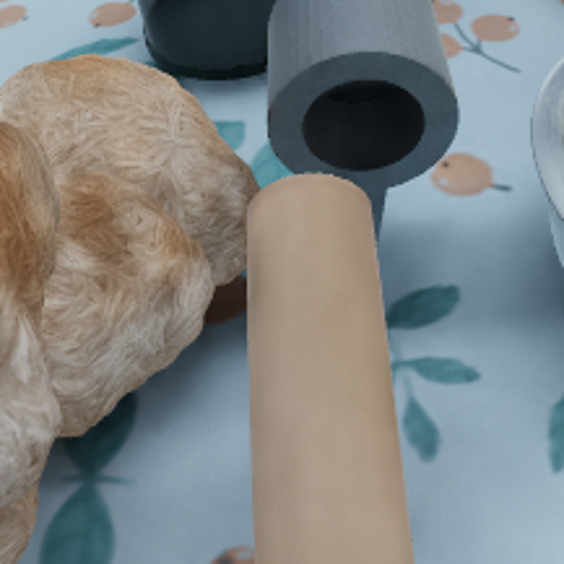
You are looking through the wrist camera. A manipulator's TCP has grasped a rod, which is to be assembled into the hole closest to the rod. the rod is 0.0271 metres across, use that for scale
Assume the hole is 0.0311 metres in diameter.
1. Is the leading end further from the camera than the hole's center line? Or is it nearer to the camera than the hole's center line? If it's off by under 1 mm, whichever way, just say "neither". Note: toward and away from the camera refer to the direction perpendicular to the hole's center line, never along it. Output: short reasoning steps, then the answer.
Leading end at x=308, y=211, hole at x=363, y=127
Gap along the axis ≈ 32.8 mm
Pushed straight in, it lands at x=304, y=111
Its miss has a component of 20.4 px nearer to the camera
Scale that way ≈ 2.98 px/mm
Offset = 20.4 / 2.98 = 6.8 mm
Final answer: Nearer

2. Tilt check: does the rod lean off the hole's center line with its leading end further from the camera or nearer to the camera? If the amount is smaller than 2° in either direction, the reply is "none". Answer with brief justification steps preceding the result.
Leading end at x=308, y=211
50 mm back along its center line: x=323, y=423
If it were straight, that would be at x=319, y=417
The difference has a component of 7.2 px further from the camera
At about 2.48 px/mm, that's 7.2 / 2.48 = 2.9 mm
Its tail end leans asin(2.9 / 50) = 3° that way, so its leading end points nearer to the camera
Final answer: Nearer
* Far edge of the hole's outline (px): x=365, y=170
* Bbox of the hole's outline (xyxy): [302, 79, 425, 170]
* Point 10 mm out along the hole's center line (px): x=367, y=155
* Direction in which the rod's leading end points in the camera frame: [-0.09, -0.79, 0.61]
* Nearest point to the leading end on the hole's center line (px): x=375, y=226
